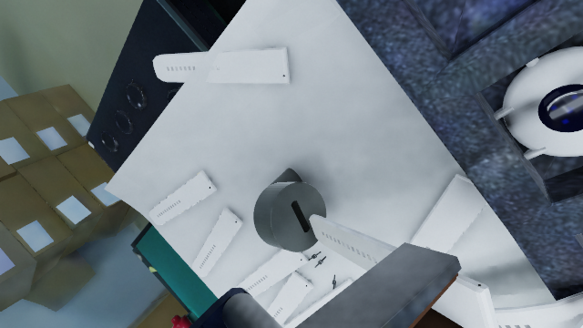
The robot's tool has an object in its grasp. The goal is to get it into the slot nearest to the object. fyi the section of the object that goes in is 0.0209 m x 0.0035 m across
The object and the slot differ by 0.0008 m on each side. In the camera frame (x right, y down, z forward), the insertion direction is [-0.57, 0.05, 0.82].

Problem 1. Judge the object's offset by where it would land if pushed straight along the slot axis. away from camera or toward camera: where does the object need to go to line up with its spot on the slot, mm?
toward camera, 10 mm
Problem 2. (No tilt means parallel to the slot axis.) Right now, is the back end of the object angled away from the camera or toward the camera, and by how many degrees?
Toward the camera, 11 degrees
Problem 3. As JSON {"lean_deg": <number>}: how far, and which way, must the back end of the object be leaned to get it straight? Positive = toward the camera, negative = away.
{"lean_deg": -11}
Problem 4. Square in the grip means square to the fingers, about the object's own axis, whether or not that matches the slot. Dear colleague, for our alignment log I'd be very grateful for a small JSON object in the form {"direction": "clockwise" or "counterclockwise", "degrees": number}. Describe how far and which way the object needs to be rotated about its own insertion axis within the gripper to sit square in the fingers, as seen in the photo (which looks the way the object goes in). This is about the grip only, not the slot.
{"direction": "counterclockwise", "degrees": 5}
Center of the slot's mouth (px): (300, 216)
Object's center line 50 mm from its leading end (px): (357, 249)
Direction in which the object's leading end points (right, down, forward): [-0.38, -0.05, 0.92]
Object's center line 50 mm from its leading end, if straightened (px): (374, 236)
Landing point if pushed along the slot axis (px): (311, 225)
